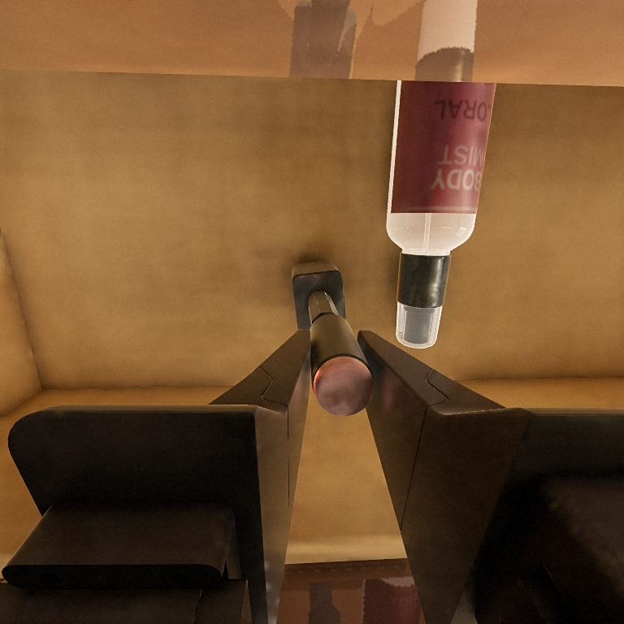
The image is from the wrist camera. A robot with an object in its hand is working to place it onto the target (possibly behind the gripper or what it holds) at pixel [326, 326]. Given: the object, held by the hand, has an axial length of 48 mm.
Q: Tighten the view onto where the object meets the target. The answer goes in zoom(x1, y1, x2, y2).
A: zoom(280, 270, 420, 410)
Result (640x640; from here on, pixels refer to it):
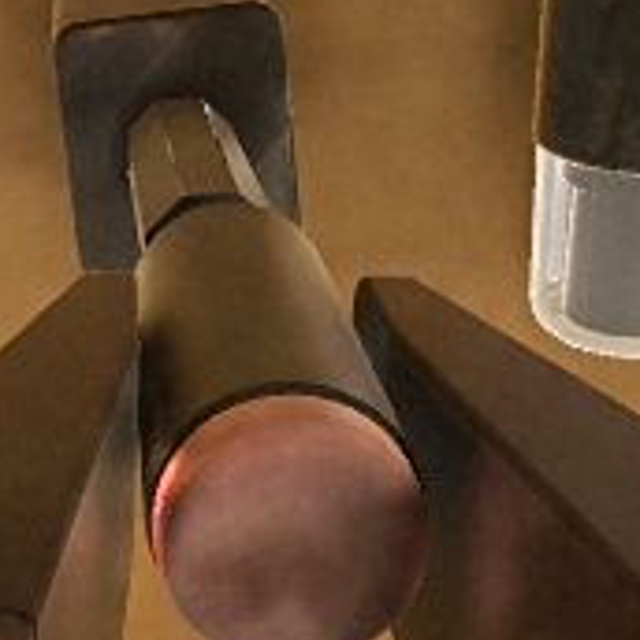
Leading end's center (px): (229, 298)
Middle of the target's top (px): (212, 258)
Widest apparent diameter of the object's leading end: 198 px
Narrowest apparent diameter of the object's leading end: 187 px
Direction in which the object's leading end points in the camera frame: [-0.02, -0.22, 0.97]
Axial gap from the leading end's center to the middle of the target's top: 0.48 cm
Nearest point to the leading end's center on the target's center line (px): (218, 275)
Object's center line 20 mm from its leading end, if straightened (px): (259, 392)
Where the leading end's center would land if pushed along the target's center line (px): (223, 279)
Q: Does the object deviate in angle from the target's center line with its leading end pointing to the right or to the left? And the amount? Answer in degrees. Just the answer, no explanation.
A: 1° right
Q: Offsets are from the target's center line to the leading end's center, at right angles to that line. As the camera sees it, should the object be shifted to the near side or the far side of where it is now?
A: the near side
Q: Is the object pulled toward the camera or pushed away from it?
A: pushed
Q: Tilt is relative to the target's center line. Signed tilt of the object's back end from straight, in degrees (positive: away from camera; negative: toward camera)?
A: -3°
